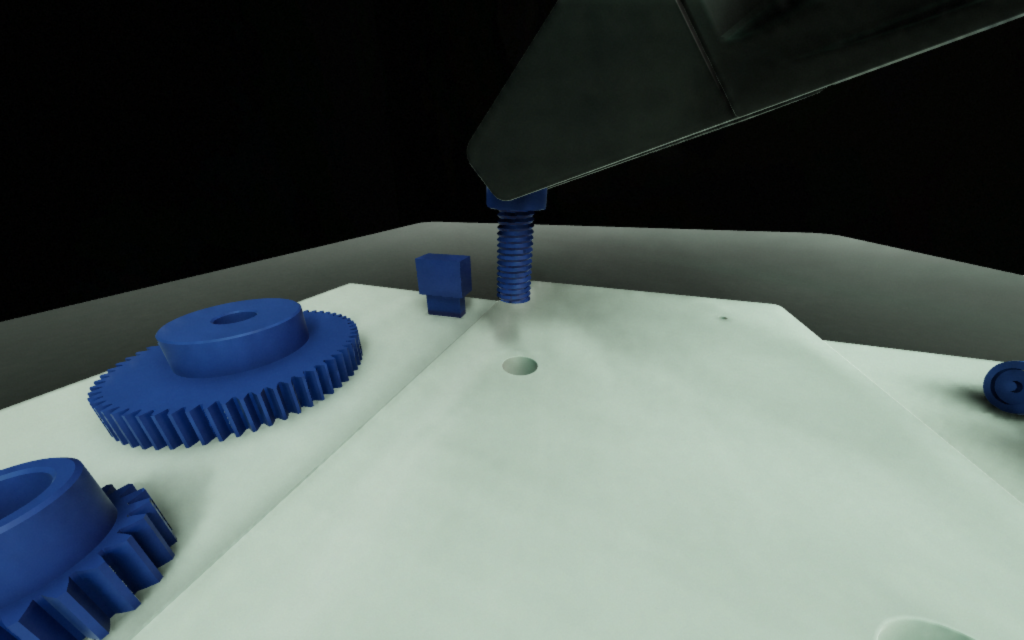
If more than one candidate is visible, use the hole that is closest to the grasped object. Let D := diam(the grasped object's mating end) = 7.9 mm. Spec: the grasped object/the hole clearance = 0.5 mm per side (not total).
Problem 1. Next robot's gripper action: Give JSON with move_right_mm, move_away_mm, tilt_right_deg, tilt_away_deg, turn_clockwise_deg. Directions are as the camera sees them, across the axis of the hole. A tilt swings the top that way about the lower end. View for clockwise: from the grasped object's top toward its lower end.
{"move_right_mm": 1.7, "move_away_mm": 0.5, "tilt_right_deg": -2, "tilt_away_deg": 0, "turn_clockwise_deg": 0}
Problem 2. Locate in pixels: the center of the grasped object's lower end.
(513, 297)
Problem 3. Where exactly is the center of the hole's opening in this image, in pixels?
(519, 364)
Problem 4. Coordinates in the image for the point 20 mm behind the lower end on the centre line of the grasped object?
(516, 207)
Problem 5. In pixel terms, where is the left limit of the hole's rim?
(502, 364)
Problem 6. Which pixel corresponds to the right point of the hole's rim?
(537, 365)
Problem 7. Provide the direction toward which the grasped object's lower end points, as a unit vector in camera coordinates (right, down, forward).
[-0.03, 0.91, 0.41]
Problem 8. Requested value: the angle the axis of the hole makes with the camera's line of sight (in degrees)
58°
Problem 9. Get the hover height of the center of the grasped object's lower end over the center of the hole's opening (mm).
18.7 mm
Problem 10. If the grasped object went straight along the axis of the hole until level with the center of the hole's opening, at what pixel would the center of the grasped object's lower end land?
(513, 365)
